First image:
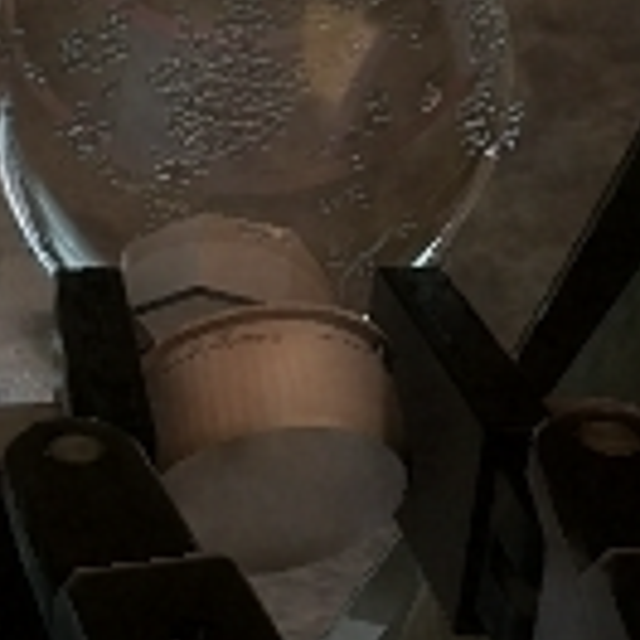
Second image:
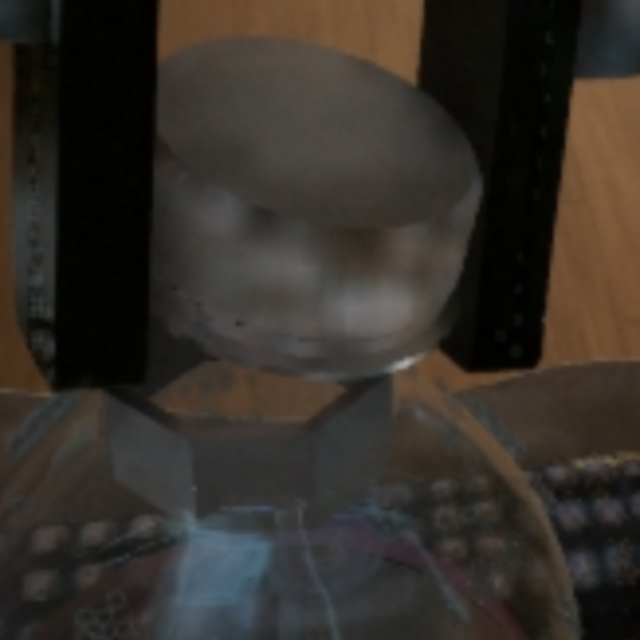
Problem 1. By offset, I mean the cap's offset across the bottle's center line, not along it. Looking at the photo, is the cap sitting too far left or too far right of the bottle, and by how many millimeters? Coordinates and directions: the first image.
Too far right, 4.4 mm
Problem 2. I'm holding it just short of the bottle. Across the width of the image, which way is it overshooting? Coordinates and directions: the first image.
To the right.
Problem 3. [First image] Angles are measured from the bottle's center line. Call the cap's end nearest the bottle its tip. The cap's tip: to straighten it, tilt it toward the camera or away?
Away, by 4°.
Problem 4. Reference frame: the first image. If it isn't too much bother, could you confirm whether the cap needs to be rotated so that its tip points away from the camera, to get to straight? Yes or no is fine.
Yes
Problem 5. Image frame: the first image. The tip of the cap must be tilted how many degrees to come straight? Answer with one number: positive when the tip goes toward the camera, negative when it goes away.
-4°
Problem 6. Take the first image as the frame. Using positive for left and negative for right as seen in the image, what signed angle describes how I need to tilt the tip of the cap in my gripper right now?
-14°
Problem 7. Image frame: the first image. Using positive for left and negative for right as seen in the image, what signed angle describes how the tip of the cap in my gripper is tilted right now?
14°
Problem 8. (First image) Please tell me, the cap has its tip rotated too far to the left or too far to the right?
Too far to the left.
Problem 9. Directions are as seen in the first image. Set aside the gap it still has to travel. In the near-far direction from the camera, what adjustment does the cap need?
Move it farther from the camera.
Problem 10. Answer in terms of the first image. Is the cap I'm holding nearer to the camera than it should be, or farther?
It's nearer than it should be.
